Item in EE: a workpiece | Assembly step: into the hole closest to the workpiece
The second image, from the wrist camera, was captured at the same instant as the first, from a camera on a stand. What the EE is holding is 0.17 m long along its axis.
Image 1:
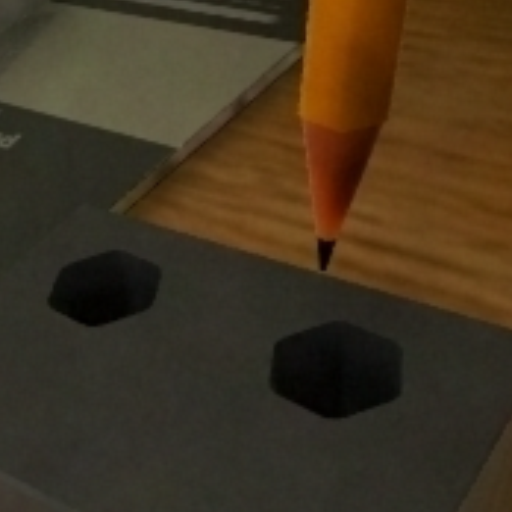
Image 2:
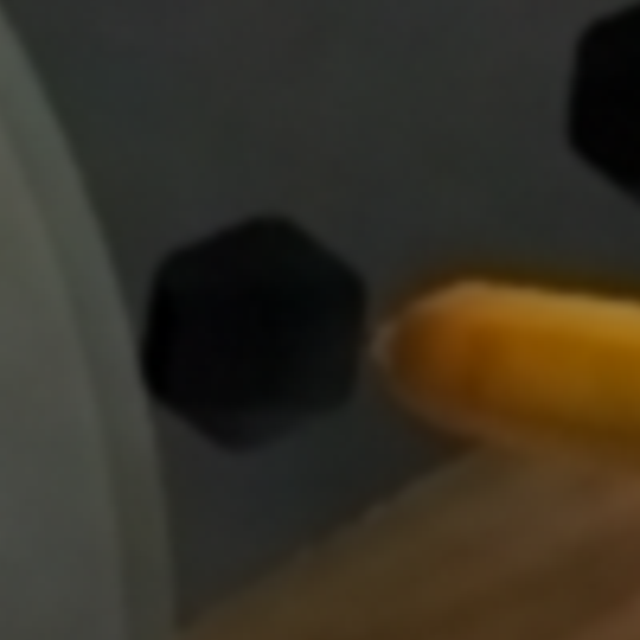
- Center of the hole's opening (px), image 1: (335, 367)
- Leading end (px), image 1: (322, 269)
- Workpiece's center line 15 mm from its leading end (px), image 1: (340, 127)
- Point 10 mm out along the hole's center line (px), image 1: (336, 285)
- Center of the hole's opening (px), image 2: (255, 332)
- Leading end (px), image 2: (369, 339)
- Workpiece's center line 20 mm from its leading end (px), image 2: (477, 358)
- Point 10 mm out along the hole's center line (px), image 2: (315, 327)
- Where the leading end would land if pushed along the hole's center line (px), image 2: (311, 344)
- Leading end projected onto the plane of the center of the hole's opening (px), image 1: (323, 346)

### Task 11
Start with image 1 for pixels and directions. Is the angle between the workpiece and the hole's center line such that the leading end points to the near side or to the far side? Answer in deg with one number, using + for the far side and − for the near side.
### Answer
+1.0

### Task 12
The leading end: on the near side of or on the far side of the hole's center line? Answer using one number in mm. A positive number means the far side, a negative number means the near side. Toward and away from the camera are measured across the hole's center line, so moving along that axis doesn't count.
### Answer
+3.0

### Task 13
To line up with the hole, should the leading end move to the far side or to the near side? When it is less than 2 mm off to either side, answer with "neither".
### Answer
Near side

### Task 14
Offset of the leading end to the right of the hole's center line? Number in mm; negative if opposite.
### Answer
-1.2

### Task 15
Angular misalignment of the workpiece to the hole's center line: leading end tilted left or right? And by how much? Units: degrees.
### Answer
5.4 degrees left

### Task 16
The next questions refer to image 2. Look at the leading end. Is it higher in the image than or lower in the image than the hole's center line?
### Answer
Lower

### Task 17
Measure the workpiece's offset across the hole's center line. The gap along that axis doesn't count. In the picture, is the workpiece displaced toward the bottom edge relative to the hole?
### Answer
Yes
